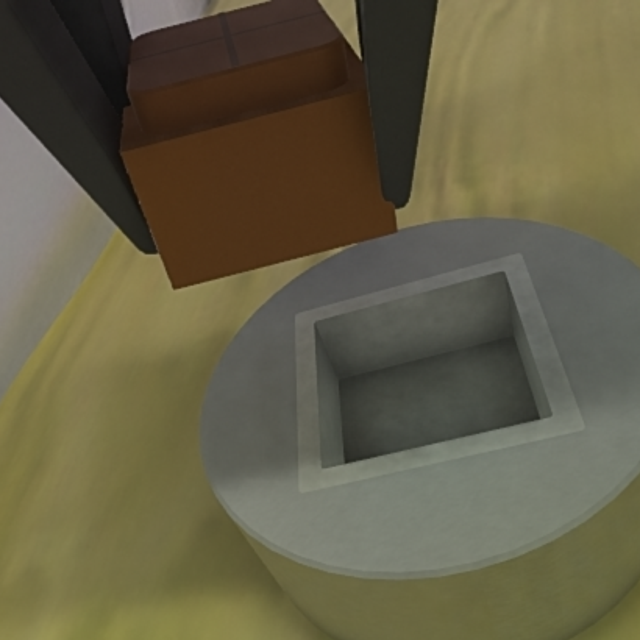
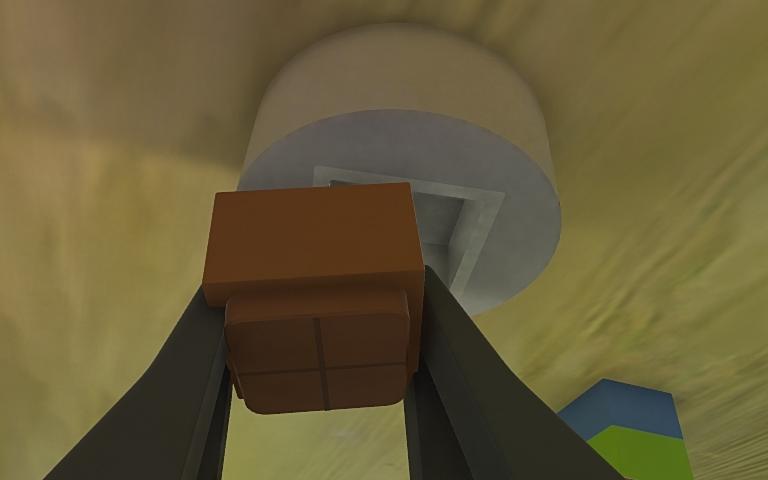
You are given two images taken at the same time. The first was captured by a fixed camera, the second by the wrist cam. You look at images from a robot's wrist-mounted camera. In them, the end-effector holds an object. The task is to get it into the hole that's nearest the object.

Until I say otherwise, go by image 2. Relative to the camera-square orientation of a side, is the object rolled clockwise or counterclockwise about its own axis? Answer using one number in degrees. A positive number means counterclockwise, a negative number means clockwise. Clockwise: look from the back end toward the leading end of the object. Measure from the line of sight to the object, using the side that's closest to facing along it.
3

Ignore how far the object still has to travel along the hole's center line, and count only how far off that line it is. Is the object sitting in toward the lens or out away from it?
in

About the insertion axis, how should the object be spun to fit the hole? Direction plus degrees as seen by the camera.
CW 9°
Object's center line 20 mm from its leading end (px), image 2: (322, 345)
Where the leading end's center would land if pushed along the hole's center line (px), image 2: (331, 172)

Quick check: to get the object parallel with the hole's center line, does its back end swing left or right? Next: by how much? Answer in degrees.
Left, 7°

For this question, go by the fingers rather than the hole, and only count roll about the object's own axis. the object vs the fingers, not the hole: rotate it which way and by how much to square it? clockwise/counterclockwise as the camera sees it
clockwise, 9°
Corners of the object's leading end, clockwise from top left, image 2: (214, 192), (410, 181), (405, 302), (245, 313)
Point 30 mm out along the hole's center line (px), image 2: (390, 357)
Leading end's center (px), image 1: (272, 210)
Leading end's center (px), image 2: (320, 253)
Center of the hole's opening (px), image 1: (419, 363)
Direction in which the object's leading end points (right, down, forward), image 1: [0.18, 0.70, 0.69]
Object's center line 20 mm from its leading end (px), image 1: (236, 71)
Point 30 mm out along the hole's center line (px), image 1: (369, 192)
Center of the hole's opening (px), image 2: (395, 240)
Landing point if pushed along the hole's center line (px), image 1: (314, 314)
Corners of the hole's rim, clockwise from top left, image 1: (313, 321), (504, 270), (553, 416), (321, 469)

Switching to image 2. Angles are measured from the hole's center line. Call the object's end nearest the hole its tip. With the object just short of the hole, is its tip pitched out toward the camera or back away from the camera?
Back away from the camera

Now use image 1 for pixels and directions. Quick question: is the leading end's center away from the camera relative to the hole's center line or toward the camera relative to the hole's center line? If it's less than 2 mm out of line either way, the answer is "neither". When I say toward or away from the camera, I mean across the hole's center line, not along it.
Away
